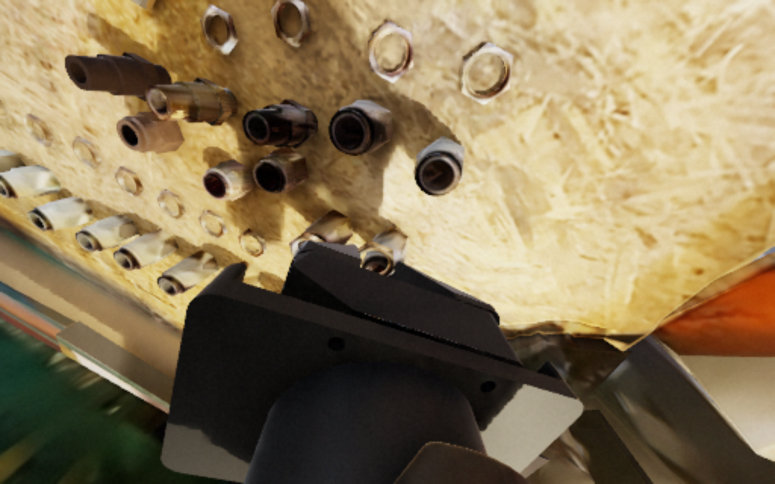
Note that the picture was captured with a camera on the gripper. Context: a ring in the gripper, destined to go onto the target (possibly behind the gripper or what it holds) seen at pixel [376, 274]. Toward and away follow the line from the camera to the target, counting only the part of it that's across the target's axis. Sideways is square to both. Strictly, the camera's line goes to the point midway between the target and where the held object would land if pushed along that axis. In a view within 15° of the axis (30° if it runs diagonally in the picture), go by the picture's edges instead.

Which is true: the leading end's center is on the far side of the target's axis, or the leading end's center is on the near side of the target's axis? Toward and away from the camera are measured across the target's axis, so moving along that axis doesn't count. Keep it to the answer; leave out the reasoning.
Near side

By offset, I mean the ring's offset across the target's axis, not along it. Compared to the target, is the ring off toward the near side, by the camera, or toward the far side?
Toward the near side, 10.7 mm.

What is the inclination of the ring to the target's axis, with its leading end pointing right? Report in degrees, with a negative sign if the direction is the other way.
-15

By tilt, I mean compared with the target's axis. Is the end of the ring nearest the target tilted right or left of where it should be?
left

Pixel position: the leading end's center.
[373, 261]

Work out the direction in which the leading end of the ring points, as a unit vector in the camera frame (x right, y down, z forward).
[-0.01, -0.47, 0.88]

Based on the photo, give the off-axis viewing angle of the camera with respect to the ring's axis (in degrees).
32°

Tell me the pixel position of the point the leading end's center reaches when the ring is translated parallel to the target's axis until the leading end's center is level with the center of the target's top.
[375, 258]
